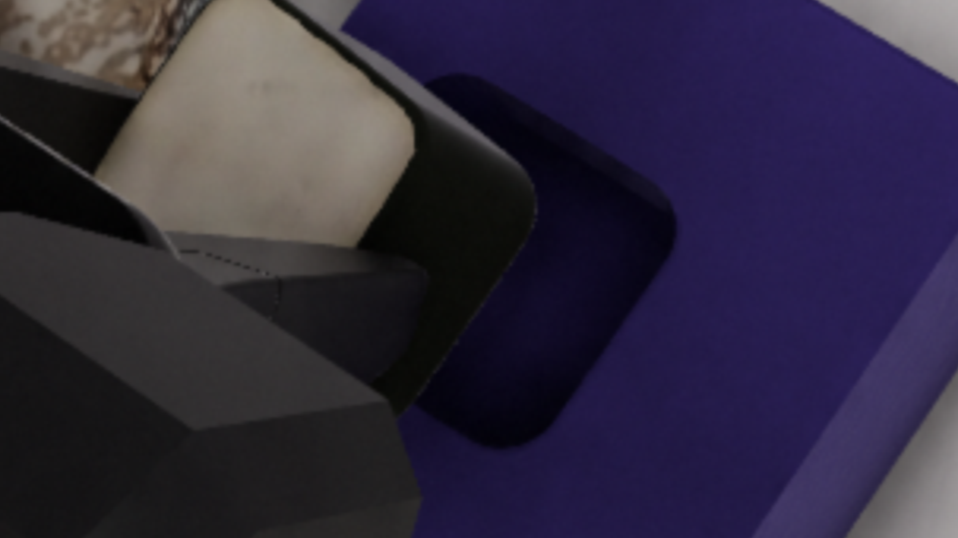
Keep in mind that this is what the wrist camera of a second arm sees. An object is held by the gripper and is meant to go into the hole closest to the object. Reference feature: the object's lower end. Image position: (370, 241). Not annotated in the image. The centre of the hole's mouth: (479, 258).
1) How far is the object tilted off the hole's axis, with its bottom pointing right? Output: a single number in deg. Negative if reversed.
14.8
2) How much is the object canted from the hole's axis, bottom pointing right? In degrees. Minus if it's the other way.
14.8
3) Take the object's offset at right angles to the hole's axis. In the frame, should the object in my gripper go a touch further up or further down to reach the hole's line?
up
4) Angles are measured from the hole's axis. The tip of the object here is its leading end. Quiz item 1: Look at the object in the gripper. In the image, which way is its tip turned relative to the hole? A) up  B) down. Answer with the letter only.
A
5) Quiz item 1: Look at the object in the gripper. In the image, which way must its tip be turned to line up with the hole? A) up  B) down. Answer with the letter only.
B
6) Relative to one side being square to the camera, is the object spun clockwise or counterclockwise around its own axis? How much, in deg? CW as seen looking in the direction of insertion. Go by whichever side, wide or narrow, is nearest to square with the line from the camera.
11.3 degrees clockwise
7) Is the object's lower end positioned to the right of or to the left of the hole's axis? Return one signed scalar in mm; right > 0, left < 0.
-10.8
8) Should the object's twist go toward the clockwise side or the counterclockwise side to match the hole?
counterclockwise
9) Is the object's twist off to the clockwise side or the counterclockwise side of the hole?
clockwise
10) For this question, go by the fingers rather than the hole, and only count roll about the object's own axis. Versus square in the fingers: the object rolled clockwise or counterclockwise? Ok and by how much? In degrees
5.8 degrees clockwise
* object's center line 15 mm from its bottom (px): (292, 203)
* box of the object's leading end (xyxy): [187, 34, 564, 456]
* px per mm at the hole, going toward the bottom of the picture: 7.3
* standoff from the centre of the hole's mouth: 9.1 mm
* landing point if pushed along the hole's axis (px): (398, 266)
